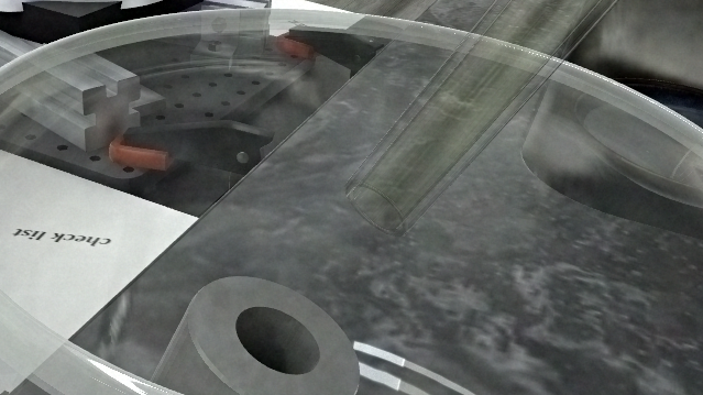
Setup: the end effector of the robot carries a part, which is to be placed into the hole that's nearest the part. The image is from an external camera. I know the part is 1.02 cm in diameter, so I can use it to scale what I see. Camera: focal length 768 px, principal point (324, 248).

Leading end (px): (376, 208)
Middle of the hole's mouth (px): (278, 339)
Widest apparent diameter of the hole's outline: 93 px
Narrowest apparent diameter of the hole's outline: 56 px
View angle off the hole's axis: 53.6°
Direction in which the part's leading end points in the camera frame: [-0.56, 0.67, 0.49]
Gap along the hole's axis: 19 mm
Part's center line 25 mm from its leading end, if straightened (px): (483, 38)
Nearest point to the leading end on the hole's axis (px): (346, 228)
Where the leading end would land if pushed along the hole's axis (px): (310, 313)

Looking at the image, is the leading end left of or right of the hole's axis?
Right

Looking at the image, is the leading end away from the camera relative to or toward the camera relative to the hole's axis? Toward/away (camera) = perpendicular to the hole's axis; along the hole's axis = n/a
Away

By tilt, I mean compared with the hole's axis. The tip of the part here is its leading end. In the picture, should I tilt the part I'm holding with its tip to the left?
No

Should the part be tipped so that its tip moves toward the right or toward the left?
Its tip should move toward the right.
